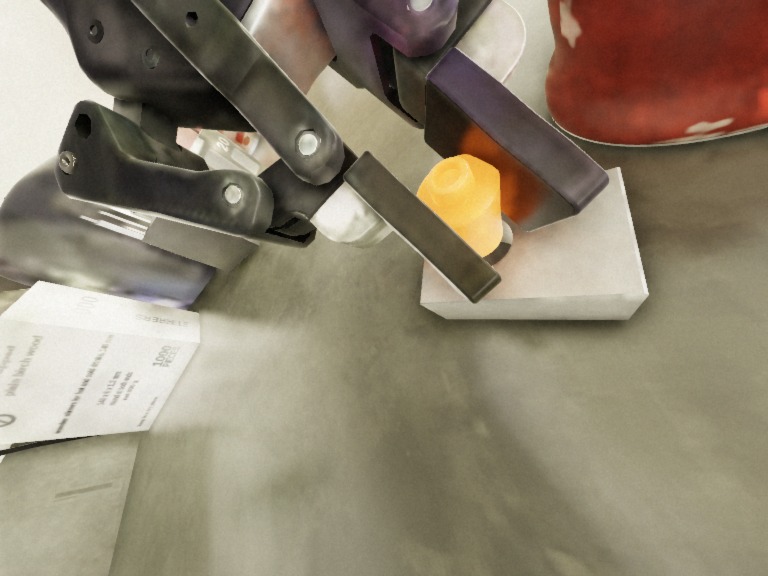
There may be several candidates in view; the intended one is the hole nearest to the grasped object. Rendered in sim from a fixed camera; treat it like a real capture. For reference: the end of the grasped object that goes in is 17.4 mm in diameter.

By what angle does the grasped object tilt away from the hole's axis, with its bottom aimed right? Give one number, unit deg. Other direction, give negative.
-3
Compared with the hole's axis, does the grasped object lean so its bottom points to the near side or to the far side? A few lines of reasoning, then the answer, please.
If it were straight, the grasped object would be seen about 36° from end-on
It's seen about 29° from end-on
Its top leans 36 - 29 = 7° to the near side, so its bottom points to the far side
Answer: Far side
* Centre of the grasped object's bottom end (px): (474, 235)
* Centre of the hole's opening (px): (479, 242)
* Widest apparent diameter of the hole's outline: 64 px
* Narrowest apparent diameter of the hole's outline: 48 px
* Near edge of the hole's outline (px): (493, 264)
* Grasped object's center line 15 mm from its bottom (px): (462, 209)
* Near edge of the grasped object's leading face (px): (486, 255)
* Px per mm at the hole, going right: 3.5
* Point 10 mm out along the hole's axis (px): (469, 226)
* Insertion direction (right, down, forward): [0.61, 0.32, 0.73]
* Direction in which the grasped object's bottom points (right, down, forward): [0.53, 0.24, 0.81]
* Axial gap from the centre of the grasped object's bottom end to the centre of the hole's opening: 4.8 mm
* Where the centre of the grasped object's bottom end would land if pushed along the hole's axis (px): (478, 242)
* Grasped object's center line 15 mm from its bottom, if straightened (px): (455, 206)
